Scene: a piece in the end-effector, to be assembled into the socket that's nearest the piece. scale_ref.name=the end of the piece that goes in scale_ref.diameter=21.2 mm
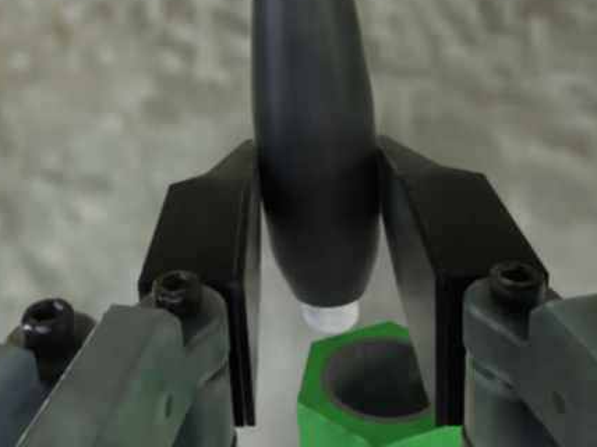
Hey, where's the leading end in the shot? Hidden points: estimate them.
[331, 317]
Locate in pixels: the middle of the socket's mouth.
[384, 376]
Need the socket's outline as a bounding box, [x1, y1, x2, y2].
[328, 341, 443, 417]
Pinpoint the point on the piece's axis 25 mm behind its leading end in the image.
[320, 201]
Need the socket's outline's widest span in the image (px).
115 px
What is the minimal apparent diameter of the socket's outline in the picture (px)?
76 px
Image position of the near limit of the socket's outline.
[390, 417]
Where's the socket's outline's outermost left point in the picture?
[327, 377]
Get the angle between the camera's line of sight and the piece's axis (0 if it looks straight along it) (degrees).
53°
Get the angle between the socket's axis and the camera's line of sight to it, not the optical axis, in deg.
52°
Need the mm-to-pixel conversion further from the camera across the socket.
3.4
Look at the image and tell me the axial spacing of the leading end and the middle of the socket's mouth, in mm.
14.7 mm
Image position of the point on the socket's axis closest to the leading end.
[379, 310]
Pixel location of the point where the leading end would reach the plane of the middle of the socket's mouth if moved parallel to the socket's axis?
[337, 383]
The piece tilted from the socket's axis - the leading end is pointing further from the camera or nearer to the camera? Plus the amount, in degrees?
Further, 3°
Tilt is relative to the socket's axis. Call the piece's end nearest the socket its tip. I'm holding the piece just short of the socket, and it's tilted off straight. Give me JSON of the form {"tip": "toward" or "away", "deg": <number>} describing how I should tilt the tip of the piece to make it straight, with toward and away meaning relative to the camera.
{"tip": "toward", "deg": 3}
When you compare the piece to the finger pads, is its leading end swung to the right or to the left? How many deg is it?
Right, 3°
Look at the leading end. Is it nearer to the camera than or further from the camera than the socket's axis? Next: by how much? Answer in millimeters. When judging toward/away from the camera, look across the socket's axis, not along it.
Nearer, 1.7 mm
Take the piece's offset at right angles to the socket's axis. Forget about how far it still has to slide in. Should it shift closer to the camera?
No
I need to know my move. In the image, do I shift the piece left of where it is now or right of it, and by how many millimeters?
Right of it, 9.3 mm
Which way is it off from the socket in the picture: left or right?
Left
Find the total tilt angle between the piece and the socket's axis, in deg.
3°
